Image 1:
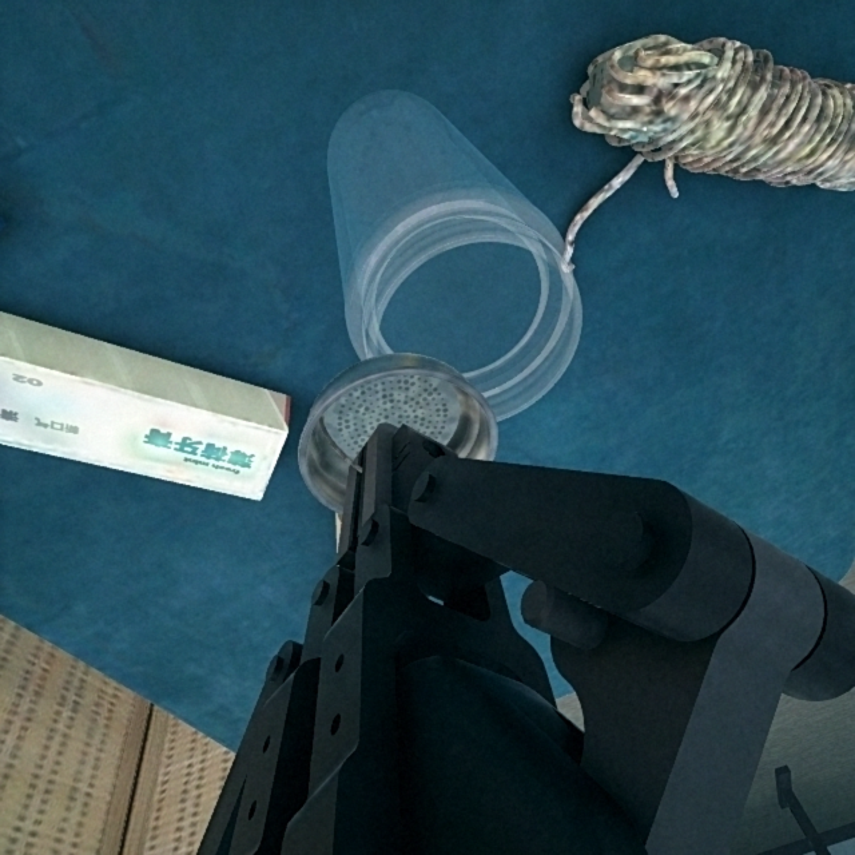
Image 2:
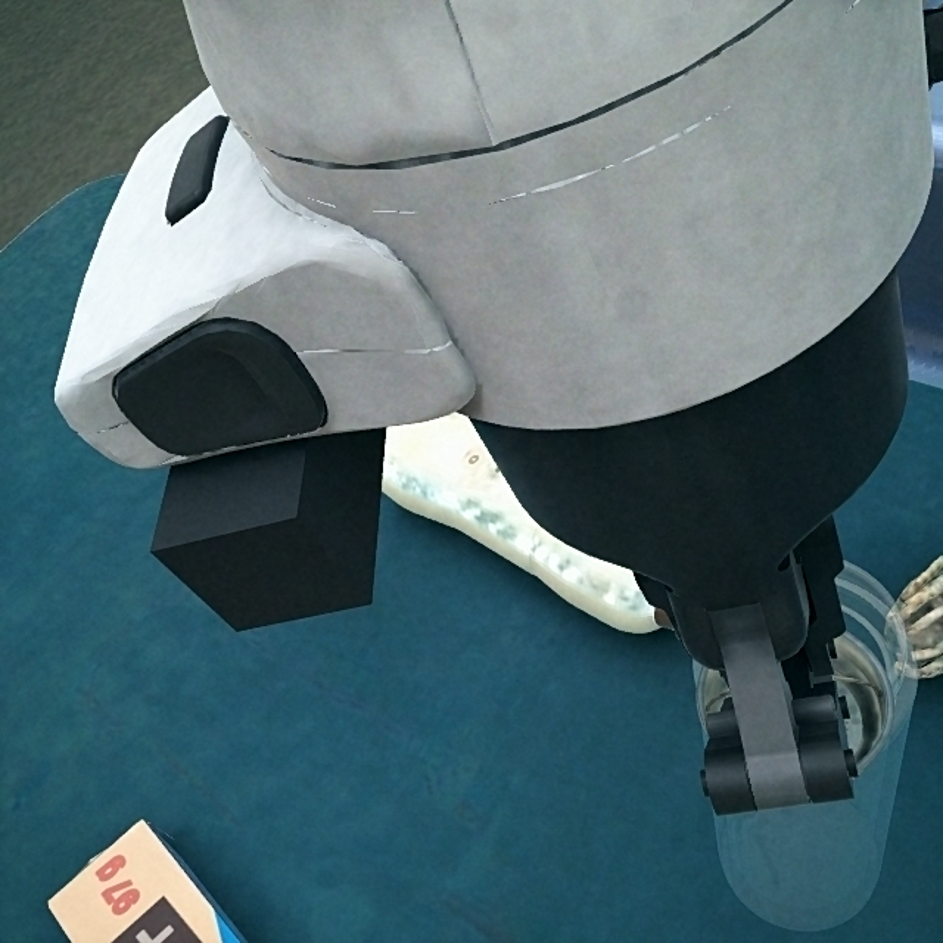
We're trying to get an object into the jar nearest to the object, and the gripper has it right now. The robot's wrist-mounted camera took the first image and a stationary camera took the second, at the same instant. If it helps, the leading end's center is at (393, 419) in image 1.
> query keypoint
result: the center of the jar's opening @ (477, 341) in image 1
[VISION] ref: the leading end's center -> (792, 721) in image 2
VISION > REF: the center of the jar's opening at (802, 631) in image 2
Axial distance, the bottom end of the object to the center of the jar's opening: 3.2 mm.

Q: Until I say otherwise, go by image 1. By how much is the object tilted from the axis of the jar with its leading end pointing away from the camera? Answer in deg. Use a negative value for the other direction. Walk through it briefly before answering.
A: If it were straight, the object would be seen about 37° from end-on
It's seen about 38° from end-on
Its tail end leans 38 - 37 = 1° further from the camera, so its leading end points nearer to the camera
=> -1
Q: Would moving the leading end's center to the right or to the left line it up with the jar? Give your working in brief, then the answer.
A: Leading end at (393, 419), jar at (477, 341)
Gap along the axis ≈ 3.2 mm
Pushed straight in, it lands at (391, 412)
Its miss has a component of 103.5 px to the left
Scale that way ≈ 3.67 px/mm
Offset = 103.5 / 3.67 = 28.2 mm
=> Right
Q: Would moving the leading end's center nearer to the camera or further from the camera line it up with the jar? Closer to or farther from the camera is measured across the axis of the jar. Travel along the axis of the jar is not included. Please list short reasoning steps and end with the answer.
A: Image 1: leading end at (393, 419), jar at (477, 341)
Image 2: leading end at (792, 721), jar at (802, 631)
Let g be the gap along the axis, d the offset away from image 1's camera, and s the offset to the right in image 1
s ≈ -28.2 mm
In image 1 it looks 8.8 mm out along the axis: 0.54 g + 0.83 d + 0.14 s = 8.8
In image 2 it looks -25.3 mm out along the axis: 0.5 g - 0.43 d + 0.75 s = -25.3
Solving: g = 3.1 mm, d = 13.3 mm
=> Nearer
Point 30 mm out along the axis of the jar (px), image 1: (508, 407)
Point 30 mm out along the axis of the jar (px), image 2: (804, 577)
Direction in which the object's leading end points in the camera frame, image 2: [0.20, 0.62, 0.76]
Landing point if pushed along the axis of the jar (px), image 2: (792, 726)
